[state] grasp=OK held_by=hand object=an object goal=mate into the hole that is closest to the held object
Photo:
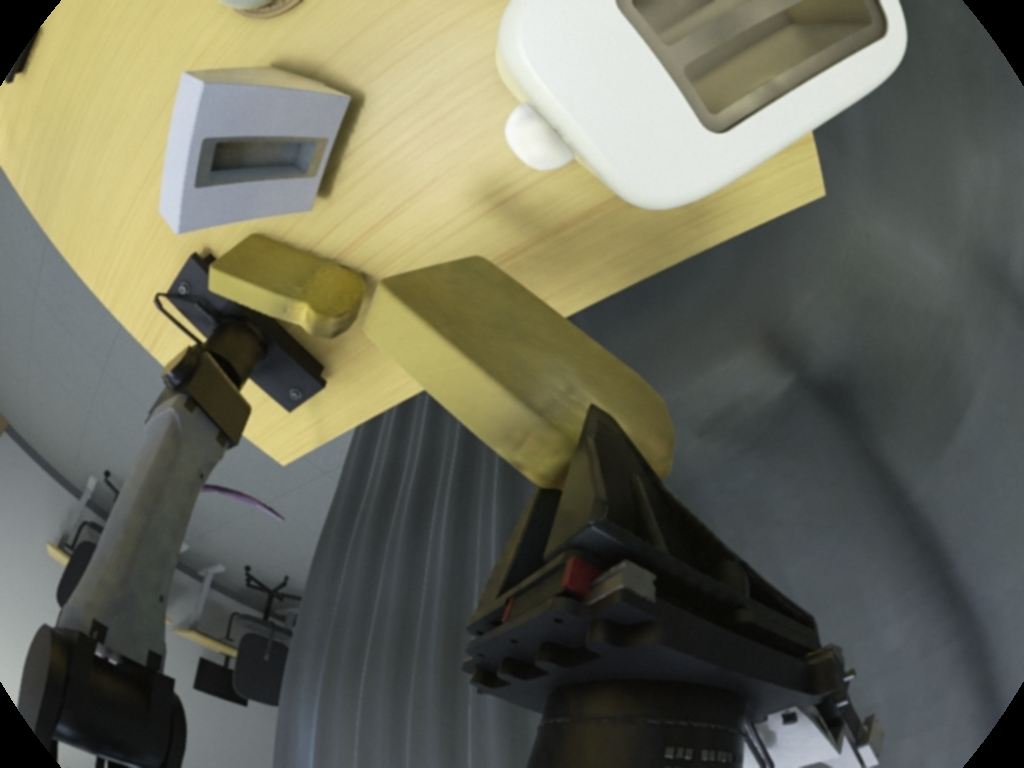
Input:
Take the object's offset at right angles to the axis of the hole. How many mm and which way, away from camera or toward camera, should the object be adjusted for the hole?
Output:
9 mm away from the camera.
